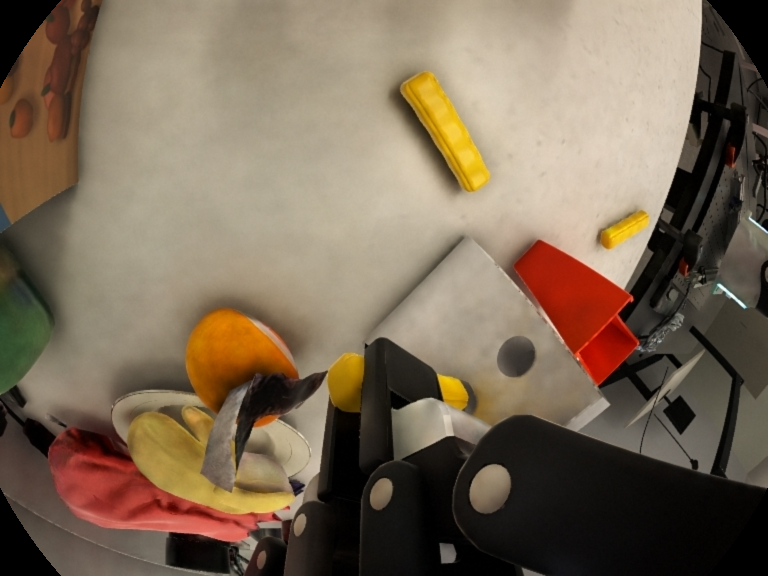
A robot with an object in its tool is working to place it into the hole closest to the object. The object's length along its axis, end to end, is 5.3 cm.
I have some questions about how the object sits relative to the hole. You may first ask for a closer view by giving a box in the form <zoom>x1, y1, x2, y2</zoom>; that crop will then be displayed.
<zoom>400, 340, 500, 440</zoom>
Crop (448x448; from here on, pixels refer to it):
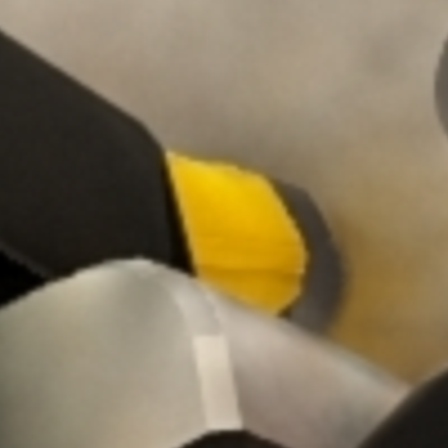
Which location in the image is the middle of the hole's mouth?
(259, 277)
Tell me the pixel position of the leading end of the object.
(241, 255)
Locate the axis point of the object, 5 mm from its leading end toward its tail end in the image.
(209, 251)
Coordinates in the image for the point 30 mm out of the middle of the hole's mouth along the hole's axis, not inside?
(3, 199)
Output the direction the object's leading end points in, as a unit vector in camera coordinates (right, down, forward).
[0.69, 0.34, 0.64]
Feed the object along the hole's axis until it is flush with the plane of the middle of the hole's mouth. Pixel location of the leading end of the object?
(248, 257)
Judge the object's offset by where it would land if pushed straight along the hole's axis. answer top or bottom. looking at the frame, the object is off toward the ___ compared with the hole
top
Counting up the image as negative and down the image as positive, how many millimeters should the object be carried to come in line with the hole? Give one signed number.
+1.3 mm
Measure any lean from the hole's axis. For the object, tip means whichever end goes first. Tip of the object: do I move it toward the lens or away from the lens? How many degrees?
Toward the lens, 7°
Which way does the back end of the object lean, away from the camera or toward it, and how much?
Toward the camera, 7 degrees.
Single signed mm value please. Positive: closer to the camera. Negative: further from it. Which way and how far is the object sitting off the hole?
-1.7
